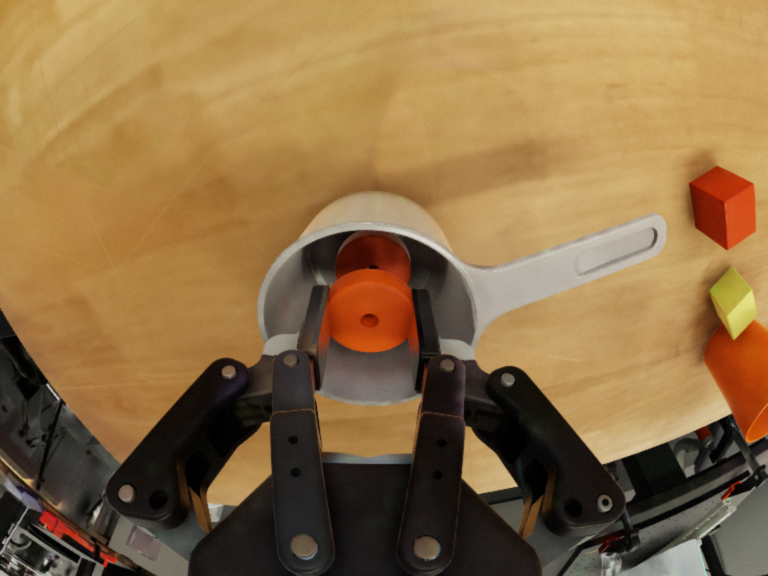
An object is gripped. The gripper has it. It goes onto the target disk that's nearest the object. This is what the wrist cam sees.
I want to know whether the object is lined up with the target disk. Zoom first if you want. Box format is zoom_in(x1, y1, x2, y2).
zoom_in(280, 190, 440, 350)
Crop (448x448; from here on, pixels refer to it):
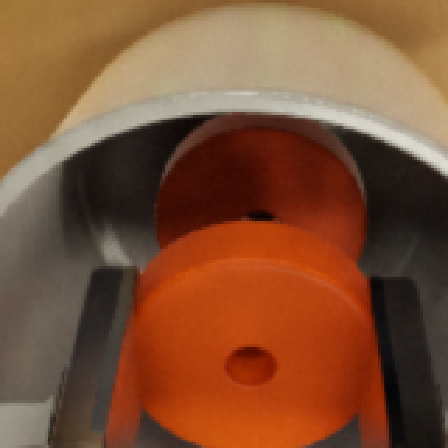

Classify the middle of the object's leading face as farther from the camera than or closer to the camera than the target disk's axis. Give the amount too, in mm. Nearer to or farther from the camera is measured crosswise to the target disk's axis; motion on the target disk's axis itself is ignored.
0 mm

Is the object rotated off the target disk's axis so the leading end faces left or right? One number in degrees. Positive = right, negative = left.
-2

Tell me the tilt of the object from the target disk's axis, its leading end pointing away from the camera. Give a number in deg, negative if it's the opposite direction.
-5

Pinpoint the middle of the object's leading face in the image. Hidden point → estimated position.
x=252, y=322

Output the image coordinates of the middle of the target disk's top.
x=260, y=228

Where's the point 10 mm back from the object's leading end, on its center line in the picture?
x=251, y=366

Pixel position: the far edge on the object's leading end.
x=244, y=411

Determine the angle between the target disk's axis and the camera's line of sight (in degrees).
29°

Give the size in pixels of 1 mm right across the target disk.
5.8

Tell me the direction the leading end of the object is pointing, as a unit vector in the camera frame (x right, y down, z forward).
[-0.01, -0.59, 0.81]

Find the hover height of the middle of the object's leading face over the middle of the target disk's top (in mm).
29 mm

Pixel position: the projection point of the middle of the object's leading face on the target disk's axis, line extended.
x=251, y=320

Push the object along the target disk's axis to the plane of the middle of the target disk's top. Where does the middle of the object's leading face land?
x=260, y=229

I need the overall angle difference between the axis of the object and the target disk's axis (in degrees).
6°
